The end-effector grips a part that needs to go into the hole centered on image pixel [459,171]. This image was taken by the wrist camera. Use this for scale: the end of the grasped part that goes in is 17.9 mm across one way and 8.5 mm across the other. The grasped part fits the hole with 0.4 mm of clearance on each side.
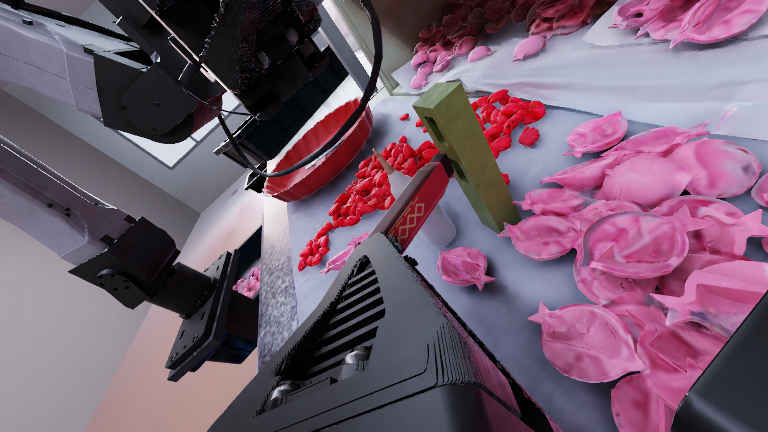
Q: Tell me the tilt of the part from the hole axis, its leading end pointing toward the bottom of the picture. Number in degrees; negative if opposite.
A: -11

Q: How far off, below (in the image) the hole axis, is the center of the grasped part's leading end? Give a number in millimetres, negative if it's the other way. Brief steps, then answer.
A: Leading end at (445, 162), hole at (459, 171)
Gap along the axis ≈ 4.9 mm
Pushed straight in, it lands at (452, 156)
Its miss has a component of 15.7 px toward the top of the picture
Scale that way ≈ 1.76 px/mm
Offset = 15.7 / 1.76 = 8.9 mm
Answer: -8.9

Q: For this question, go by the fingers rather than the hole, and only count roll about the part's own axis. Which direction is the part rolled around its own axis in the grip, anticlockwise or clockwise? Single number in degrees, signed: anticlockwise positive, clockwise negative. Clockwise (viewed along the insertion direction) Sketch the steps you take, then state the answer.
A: Across its leading end, its midline runs from (441, 152) to (450, 171)
Square in the fingers, that would run from (439, 152) to (451, 171)
So it's rolled about 9° clockwise
Answer: -9

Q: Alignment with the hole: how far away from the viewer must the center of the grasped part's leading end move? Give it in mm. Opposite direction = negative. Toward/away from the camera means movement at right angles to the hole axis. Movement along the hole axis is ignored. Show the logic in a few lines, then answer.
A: Leading end at (445, 162), hole at (459, 171)
Gap along the axis ≈ 4.9 mm
Pushed straight in, it lands at (452, 156)
Its miss has a component of 5.4 px toward the viewer
Scale that way ≈ 0.56 px/mm
Offset = 5.4 / 0.56 = 9.6 mm
Answer: 9.6

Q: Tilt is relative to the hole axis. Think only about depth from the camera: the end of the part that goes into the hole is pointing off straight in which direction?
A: Away from the camera

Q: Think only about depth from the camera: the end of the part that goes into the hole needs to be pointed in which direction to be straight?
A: Toward the camera

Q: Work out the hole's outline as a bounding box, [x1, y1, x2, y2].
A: [447, 157, 470, 184]

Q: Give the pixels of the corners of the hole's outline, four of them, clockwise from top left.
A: (447, 157), (457, 161), (470, 184), (460, 179)

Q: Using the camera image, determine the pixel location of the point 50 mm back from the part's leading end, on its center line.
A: (394, 232)

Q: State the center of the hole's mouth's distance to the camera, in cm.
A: 15.7 cm
